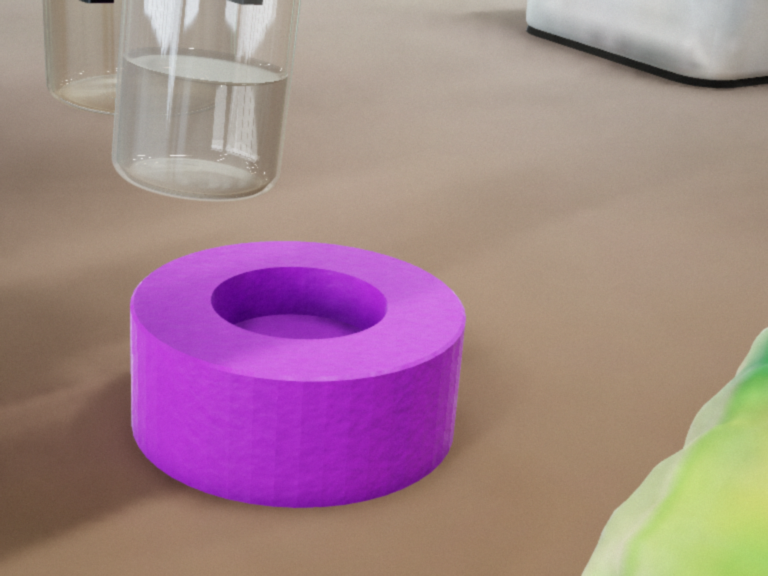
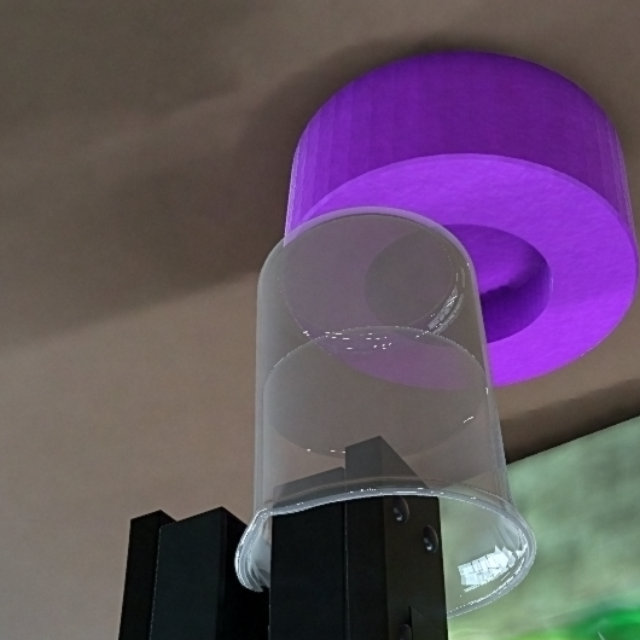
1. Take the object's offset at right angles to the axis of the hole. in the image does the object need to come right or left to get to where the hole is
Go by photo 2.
right
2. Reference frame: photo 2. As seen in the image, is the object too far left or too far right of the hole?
Too far left
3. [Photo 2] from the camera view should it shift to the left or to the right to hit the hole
to the right
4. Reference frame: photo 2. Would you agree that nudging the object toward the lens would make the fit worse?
Yes
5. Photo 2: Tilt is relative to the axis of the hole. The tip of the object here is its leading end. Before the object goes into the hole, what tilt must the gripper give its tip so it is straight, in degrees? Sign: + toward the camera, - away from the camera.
+2°
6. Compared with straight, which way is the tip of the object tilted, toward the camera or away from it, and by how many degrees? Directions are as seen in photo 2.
Away from the camera, 2°
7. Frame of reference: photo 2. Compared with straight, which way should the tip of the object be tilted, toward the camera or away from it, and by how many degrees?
Toward the camera, 2°
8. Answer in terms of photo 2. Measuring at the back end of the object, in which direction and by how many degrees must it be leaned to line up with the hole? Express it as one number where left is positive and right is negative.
+5°
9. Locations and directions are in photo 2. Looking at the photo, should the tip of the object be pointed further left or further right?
It should be pointed further right.
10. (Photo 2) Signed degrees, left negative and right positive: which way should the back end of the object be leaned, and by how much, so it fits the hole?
-5°
